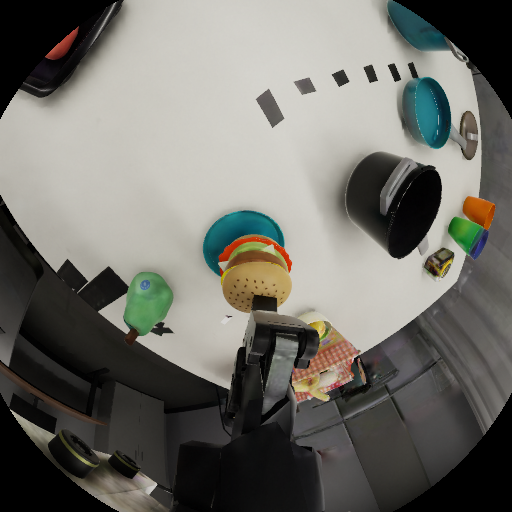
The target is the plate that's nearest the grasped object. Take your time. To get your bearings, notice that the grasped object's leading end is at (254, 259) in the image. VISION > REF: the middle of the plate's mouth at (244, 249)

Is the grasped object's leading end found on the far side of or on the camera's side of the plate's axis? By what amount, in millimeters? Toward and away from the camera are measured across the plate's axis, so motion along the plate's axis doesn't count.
far side, 7.2 mm

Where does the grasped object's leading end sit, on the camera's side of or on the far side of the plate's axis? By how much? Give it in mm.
far side, 7.2 mm

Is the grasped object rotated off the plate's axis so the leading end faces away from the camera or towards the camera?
towards

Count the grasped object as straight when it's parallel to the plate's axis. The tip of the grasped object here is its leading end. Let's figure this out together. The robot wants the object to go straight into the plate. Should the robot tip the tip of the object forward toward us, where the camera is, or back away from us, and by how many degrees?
Back away from us, 2 degrees.

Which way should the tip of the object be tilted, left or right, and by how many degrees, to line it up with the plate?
Left, 9 degrees

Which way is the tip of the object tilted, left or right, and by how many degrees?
Right, 9 degrees

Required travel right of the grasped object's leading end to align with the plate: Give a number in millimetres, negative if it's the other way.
-8.1

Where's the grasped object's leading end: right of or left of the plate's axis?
right
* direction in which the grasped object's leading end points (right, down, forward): [-0.03, -0.61, 0.79]
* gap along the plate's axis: 14.5 mm
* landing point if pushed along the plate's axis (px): (252, 252)
